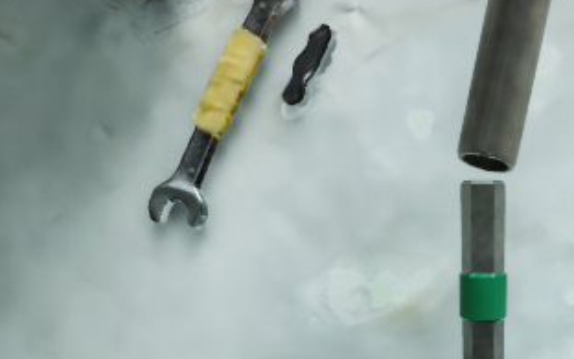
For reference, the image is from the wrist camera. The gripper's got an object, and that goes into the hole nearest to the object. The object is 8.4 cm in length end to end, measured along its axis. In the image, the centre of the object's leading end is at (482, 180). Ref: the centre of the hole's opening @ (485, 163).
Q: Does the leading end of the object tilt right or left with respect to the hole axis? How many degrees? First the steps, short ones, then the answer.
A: Leading end at (482, 180)
30 mm back along its center line: (483, 324)
If it were straight, that would be at (452, 324)
The difference has a component of 30.3 px right
At about 4.69 px/mm, that's 30.3 / 4.69 = 6.5 mm
Its tail end leans asin(6.5 / 30) = 13° that way, so its leading end points left
So: left, 13°

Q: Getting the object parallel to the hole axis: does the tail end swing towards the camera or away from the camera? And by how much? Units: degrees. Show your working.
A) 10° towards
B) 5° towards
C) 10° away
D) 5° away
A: If it were straight, the object would be seen about 77° from end-on
It's seen about 87° from end-on
Its tail end leans 87 - 77 = 10° away from the camera, so its leading end points towards the camera
So: A

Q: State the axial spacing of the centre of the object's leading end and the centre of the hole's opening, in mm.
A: 3.5 mm

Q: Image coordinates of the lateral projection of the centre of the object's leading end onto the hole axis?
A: (482, 180)

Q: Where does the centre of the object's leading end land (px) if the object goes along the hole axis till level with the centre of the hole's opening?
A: (486, 163)
